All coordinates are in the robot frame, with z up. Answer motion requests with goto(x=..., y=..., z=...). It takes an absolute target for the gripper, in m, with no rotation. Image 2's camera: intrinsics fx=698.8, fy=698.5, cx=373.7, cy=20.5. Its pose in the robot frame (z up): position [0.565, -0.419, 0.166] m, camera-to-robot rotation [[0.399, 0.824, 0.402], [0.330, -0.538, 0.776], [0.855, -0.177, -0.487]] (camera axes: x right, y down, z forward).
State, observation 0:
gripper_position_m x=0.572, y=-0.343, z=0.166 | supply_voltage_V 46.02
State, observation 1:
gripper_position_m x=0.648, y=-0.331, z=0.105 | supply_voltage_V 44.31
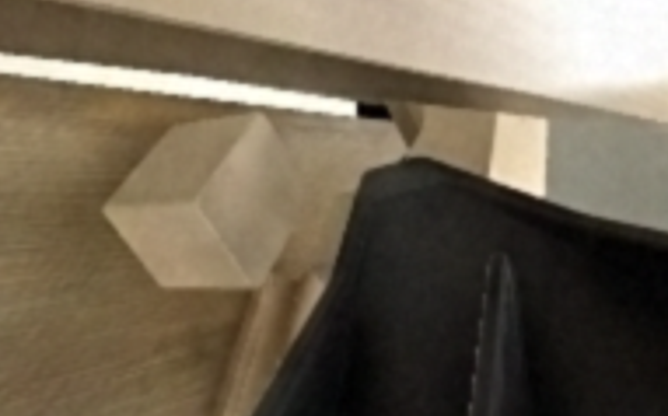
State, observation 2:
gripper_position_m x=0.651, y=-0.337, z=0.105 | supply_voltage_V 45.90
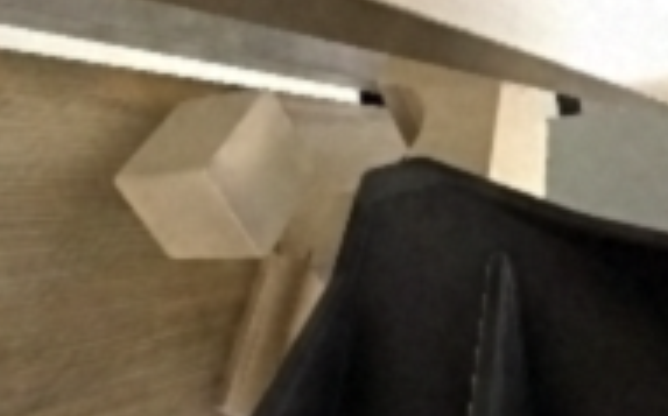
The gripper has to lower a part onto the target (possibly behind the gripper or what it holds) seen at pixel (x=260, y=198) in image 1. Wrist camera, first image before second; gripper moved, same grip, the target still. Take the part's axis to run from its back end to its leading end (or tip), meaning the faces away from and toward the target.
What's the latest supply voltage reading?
45.90 V
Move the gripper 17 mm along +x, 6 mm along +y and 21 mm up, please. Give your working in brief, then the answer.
Now at x=0.651, y=-0.337, z=0.105
Move by x=0.017, y=0.006, z=0.021
x: 0.651 + 0.017 = 0.668
y: -0.337 + 0.006 = -0.331
z: 0.105 + 0.021 = 0.126
So: goto(x=0.668, y=-0.331, z=0.126)
